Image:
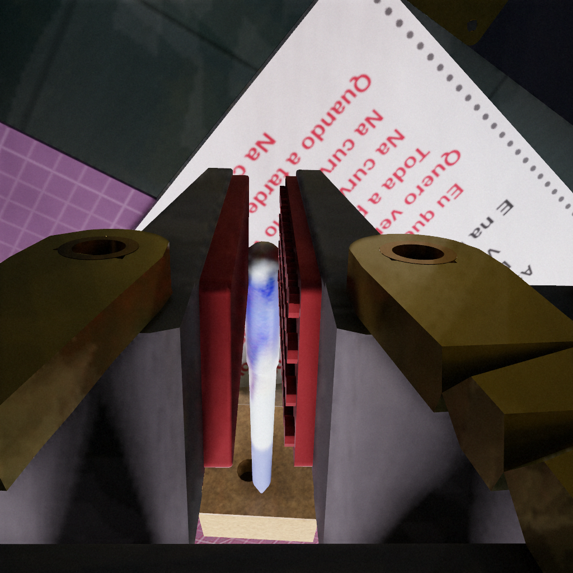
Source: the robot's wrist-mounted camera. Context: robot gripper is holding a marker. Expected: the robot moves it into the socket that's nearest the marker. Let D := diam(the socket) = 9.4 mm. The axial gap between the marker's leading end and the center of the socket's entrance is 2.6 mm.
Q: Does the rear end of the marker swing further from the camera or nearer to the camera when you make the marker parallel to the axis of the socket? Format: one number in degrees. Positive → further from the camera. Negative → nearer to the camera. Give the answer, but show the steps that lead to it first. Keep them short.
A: If it were straight, the marker would be seen about 19° from end-on
It's seen about 16° from end-on
Its rear end leans 19 - 16 = 3° nearer to the camera, so its leading end points further from the camera
=> +3
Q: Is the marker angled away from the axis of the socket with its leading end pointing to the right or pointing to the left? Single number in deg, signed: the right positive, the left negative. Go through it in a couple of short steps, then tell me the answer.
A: Leading end at [261, 491]
50 mm back along its center line: [262, 446]
If it were straight, that would be at [262, 438]
The difference has a component of 0.2 px to the left
At about 3.04 px/mm, that's 0.2 / 3.04 = 0.1 mm
Its rear end leans asin(0.1 / 50) = 0° that way
=> 0
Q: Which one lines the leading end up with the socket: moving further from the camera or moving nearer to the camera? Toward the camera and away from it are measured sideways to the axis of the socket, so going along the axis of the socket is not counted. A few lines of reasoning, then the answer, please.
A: Leading end at [261, 491], socket at [248, 470]
Gap along the axis ≈ 2.6 mm
Pushed straight in, it lands at [261, 493]
Its miss has a component of 23.7 px nearer to the camera
Scale that way ≈ 2.44 px/mm
Offset = 23.7 / 2.44 = 9.7 mm
=> Further
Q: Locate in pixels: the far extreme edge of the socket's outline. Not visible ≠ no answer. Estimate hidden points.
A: [248, 459]
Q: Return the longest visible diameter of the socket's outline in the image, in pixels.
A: 23
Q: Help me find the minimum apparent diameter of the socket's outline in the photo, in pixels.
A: 22
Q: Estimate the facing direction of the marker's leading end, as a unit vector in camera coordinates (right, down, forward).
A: [-0.04, 0.58, 0.81]
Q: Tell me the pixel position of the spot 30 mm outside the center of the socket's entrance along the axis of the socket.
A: [247, 439]
